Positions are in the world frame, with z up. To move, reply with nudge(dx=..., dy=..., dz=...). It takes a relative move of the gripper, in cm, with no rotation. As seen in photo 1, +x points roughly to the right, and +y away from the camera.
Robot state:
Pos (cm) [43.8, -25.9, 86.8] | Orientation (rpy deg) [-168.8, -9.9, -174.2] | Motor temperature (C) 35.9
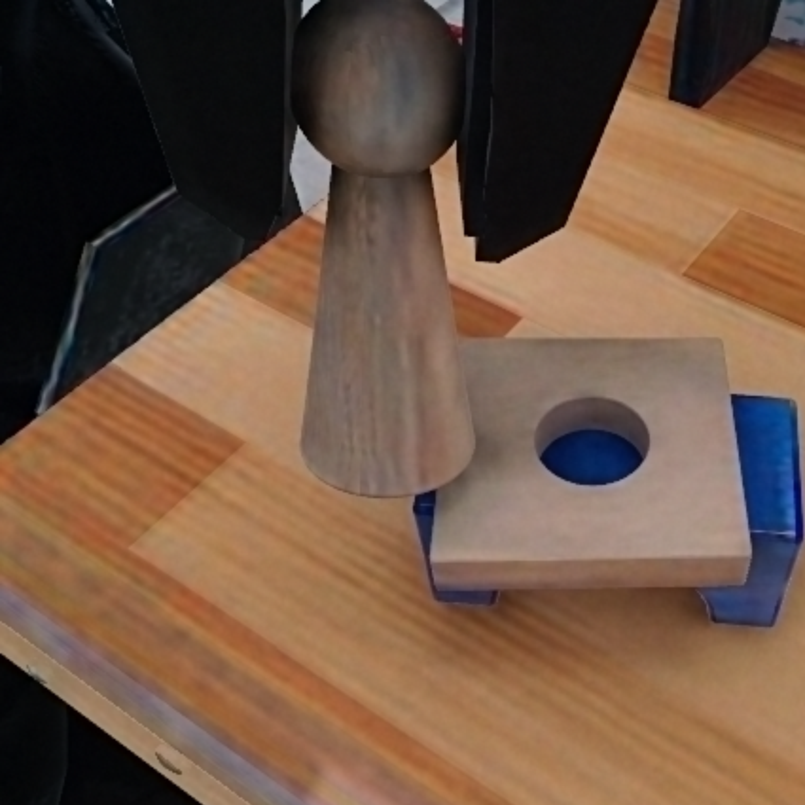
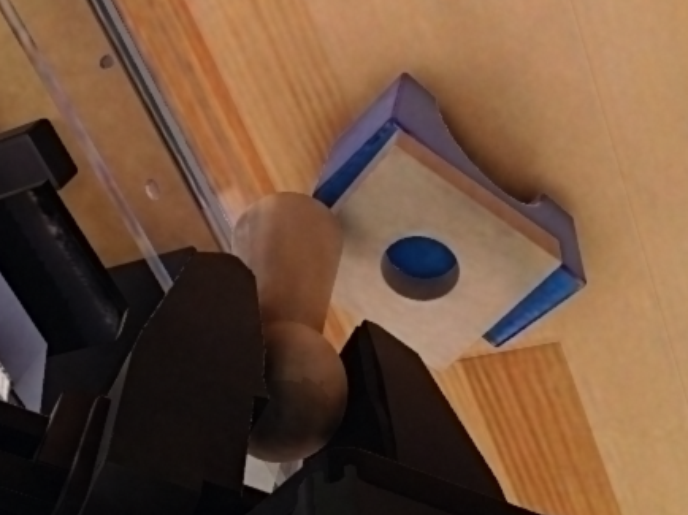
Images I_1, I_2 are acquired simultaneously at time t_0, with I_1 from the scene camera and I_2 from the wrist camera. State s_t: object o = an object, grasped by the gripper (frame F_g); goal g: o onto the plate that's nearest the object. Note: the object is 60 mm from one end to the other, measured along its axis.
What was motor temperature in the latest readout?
35.9 C

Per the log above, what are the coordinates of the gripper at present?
[43.8, -25.9, 86.8]

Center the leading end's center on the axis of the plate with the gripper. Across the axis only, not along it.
nudge(dx=2.8, dy=0.8, dz=0.0)

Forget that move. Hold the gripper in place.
nudge(dx=0.0, dy=0.0, dz=0.0)
